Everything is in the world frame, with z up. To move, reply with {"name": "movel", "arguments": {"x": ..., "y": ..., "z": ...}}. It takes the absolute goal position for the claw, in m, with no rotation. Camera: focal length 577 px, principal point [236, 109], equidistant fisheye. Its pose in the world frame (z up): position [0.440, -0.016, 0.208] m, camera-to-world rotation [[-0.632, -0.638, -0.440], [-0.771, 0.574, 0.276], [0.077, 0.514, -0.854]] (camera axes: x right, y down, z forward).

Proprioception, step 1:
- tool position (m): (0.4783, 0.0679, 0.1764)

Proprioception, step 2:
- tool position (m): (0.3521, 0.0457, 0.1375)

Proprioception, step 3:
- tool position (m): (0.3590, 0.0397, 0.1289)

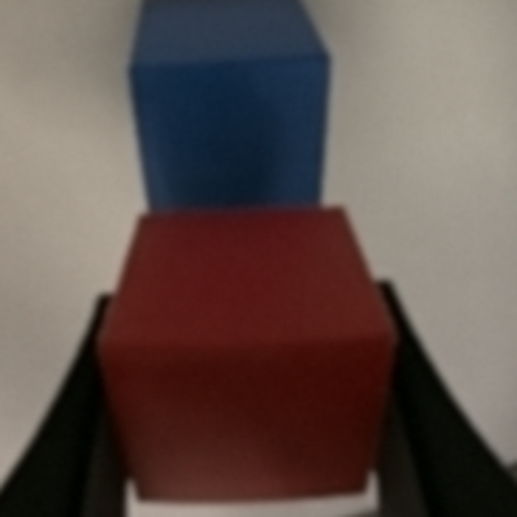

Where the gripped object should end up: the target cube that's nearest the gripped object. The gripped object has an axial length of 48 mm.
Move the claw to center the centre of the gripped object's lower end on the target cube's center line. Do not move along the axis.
{"name": "movel", "arguments": {"x": 0.3794, "y": 0.0240, "z": 0.1289}}
